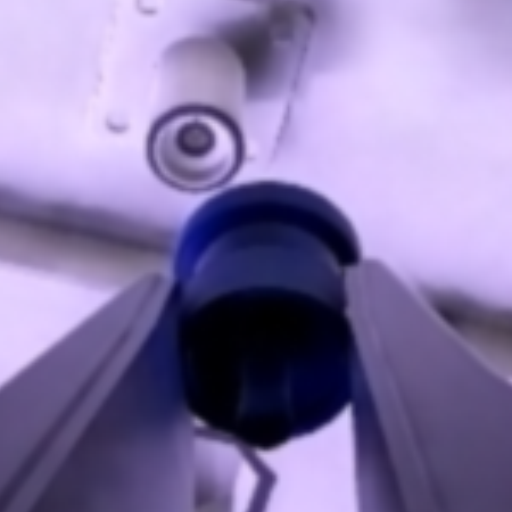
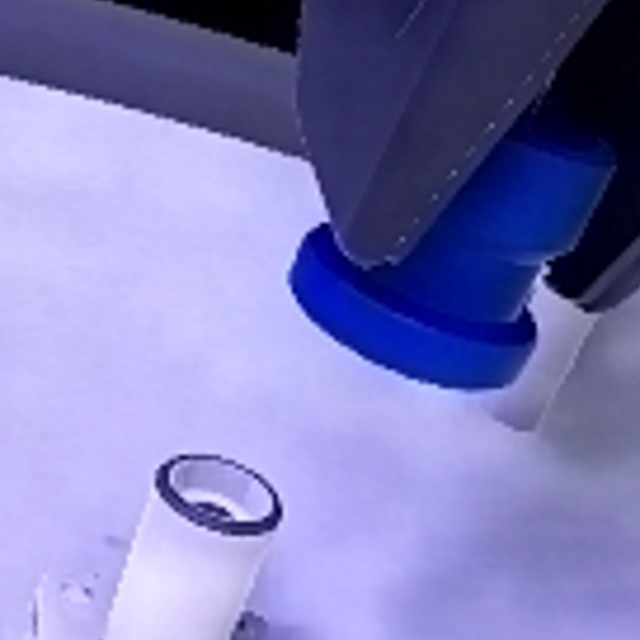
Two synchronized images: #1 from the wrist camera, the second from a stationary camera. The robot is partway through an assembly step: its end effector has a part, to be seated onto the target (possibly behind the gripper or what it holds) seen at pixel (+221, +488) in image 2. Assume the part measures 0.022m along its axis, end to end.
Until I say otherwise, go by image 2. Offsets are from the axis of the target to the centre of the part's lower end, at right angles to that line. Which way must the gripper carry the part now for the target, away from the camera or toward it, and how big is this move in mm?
Toward the camera, 1.1 mm.

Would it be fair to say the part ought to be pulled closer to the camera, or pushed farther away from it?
pulled

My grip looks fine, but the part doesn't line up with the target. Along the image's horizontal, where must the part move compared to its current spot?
To the left of it.

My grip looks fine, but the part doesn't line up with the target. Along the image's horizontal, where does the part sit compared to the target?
To the right of it.

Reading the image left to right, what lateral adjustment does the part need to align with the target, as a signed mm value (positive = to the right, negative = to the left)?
-6.3 mm
